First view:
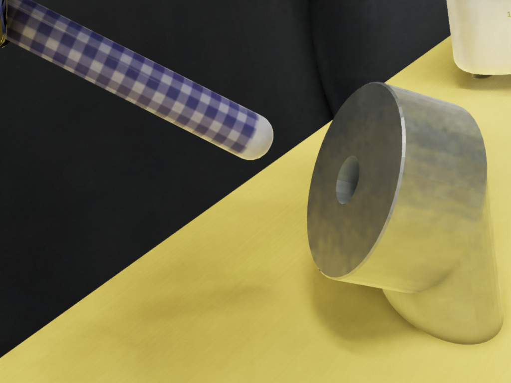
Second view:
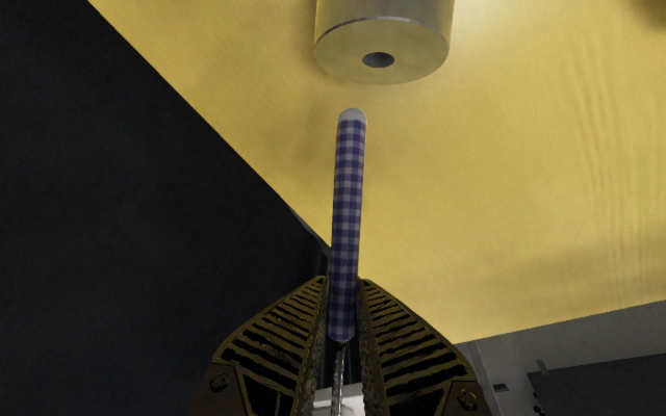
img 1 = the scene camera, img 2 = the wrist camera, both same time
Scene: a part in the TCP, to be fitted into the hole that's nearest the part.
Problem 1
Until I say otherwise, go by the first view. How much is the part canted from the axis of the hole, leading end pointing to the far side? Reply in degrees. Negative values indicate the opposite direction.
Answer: 4
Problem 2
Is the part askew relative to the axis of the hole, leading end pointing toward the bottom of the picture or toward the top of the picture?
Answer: down
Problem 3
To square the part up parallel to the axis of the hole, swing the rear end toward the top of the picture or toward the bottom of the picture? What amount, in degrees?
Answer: down, 13°
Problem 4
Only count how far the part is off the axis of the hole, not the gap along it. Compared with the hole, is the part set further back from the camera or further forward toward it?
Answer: Further back
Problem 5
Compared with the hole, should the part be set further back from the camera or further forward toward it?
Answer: Further forward
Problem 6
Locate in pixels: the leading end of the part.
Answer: [269, 146]
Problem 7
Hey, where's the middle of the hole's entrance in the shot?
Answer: [347, 179]
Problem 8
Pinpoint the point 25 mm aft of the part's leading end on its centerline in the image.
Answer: [194, 107]
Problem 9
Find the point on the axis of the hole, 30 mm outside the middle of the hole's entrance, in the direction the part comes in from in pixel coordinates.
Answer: [250, 156]
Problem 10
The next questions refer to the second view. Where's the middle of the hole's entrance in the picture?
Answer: [378, 60]
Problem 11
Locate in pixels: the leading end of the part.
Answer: [352, 109]
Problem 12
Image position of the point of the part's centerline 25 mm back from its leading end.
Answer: [349, 162]
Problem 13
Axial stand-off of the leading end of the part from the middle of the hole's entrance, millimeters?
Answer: 23.0 mm
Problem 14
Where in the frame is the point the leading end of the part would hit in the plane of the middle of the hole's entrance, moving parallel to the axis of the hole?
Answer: [356, 57]
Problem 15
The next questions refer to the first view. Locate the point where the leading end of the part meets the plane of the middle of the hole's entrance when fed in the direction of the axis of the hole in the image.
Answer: [338, 163]
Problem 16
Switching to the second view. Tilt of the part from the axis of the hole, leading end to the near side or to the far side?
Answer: far side
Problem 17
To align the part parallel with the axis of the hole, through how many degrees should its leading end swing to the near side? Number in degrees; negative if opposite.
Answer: 14
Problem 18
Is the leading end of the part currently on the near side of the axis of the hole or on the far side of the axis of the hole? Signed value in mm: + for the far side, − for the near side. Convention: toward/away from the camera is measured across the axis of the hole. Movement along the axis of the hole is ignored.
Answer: -2.4
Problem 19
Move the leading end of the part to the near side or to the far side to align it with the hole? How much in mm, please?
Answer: far side, 2.4 mm
